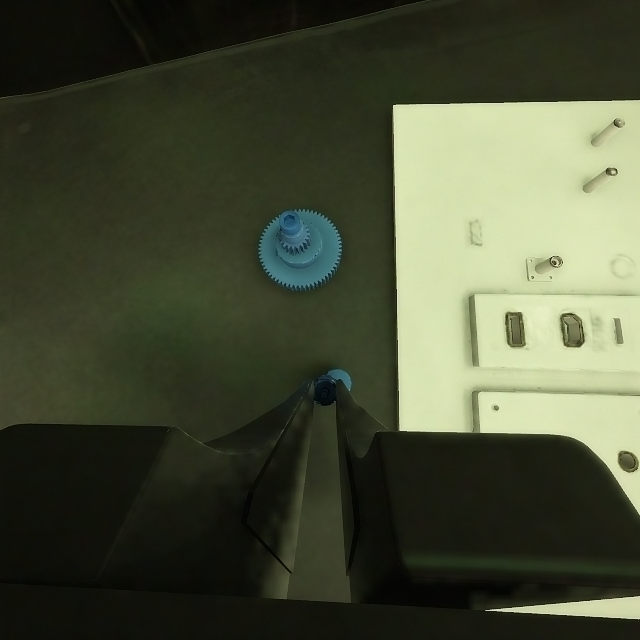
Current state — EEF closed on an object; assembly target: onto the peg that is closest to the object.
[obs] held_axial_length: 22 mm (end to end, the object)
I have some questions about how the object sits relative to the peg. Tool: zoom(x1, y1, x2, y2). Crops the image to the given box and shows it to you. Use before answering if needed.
zoom(290, 320, 390, 420)
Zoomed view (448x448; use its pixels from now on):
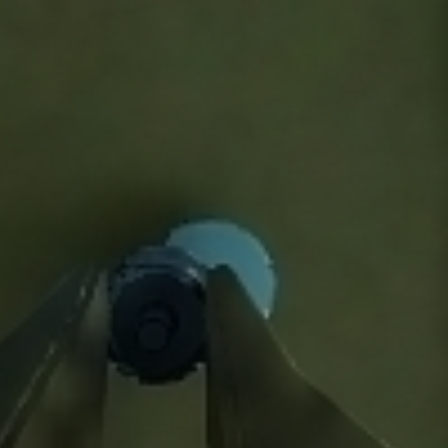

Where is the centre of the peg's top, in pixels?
(209, 285)

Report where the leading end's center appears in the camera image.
(161, 304)

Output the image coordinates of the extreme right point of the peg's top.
(275, 285)

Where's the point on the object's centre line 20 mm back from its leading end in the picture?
(154, 332)

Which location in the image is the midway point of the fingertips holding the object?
(152, 291)

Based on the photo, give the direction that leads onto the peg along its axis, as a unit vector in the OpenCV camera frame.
[0.05, 0.17, 0.98]

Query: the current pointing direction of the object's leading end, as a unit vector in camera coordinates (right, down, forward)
[0.06, 0.09, 0.99]

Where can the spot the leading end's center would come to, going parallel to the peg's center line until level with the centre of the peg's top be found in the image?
(161, 303)

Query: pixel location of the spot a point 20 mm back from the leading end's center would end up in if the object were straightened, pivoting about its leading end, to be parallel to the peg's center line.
(157, 317)

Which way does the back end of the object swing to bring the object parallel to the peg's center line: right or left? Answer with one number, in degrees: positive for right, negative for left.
1

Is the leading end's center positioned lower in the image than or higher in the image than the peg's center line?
lower

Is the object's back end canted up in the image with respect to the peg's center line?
no

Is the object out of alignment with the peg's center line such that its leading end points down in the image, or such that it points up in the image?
up

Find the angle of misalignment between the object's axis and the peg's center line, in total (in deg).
5°
